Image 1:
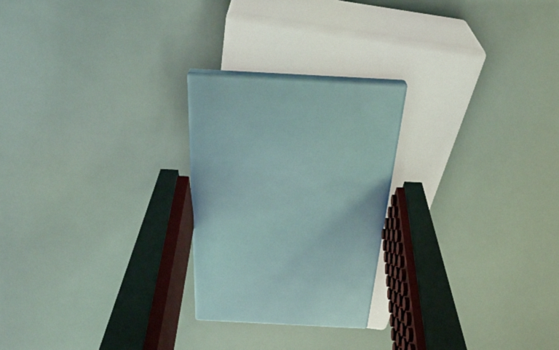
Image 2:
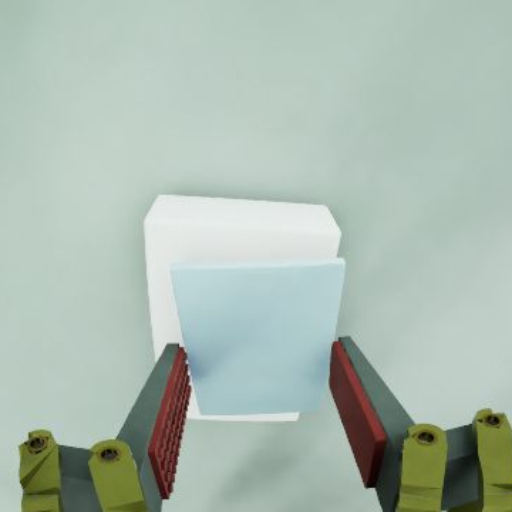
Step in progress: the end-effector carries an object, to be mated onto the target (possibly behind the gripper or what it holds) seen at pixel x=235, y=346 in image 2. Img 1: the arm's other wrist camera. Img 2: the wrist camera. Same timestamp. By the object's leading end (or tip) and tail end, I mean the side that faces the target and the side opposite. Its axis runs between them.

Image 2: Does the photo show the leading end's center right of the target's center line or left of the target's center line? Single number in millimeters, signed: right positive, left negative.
+9.3
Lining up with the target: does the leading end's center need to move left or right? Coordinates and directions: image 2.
Left
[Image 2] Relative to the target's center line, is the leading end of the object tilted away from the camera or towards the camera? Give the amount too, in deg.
Towards, 4°
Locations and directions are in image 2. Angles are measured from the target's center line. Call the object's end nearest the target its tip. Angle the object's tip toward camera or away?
away
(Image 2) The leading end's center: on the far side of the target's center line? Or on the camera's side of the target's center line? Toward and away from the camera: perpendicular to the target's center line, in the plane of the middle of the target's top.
Camera's side
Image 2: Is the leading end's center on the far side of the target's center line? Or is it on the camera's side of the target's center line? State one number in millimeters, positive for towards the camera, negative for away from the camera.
+1.2
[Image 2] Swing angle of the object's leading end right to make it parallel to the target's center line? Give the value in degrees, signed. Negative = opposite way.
0
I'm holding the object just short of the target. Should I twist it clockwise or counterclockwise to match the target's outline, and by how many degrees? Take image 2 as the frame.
Clockwise, 6 degrees.
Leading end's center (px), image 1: [288, 210]
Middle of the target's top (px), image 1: [320, 201]
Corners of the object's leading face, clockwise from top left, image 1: [188, 67], [406, 79], [365, 321], [196, 313]
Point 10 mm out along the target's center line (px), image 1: [321, 223]
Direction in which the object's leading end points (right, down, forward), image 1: [0.02, -0.51, 0.86]
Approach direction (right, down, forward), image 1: [0.03, -0.57, 0.82]
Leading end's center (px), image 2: [259, 349]
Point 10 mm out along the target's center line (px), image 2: [235, 364]
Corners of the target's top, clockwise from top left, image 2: [142, 218], [343, 231], [298, 422], [162, 418]
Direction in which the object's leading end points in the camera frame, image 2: [-0.07, -0.49, 0.87]
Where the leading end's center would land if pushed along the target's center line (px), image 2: [258, 343]
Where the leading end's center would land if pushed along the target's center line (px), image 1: [288, 202]
